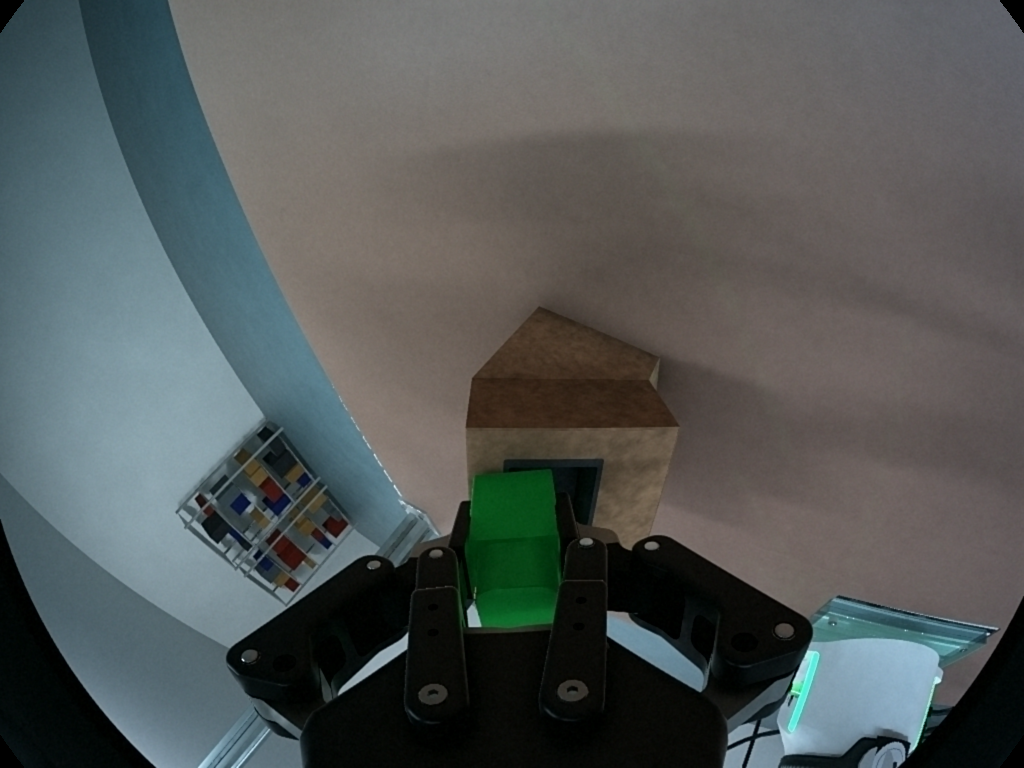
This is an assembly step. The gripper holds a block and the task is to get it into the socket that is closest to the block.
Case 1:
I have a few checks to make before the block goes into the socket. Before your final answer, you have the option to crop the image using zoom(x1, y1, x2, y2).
zoom(350, 390, 650, 690)
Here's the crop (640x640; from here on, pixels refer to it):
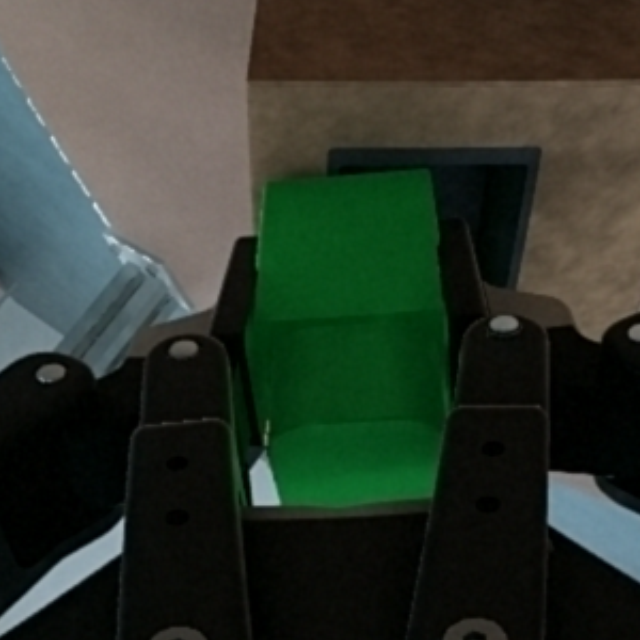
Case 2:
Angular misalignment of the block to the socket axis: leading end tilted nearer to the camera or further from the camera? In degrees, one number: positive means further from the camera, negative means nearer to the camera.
+1
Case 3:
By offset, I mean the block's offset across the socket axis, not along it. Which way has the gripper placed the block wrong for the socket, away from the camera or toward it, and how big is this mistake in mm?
Toward the camera, 3.2 mm.
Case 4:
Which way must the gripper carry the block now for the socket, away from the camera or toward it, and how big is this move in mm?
Away from the camera, 3.2 mm.
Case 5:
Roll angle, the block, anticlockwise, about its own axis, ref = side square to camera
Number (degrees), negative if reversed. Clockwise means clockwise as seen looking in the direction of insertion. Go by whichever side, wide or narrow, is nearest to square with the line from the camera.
+3
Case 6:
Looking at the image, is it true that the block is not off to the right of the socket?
Yes
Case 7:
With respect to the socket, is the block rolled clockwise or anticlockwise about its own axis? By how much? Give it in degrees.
Anticlockwise, 6°
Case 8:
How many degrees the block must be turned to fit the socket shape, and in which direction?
6° clockwise
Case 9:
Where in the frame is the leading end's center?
x=359, y=292
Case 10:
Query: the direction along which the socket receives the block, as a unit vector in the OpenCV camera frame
[-0.03, -0.45, 0.89]
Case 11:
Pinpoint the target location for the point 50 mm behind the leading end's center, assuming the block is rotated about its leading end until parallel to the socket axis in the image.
x=370, y=494
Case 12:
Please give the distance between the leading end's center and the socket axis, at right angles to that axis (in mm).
13.4 mm
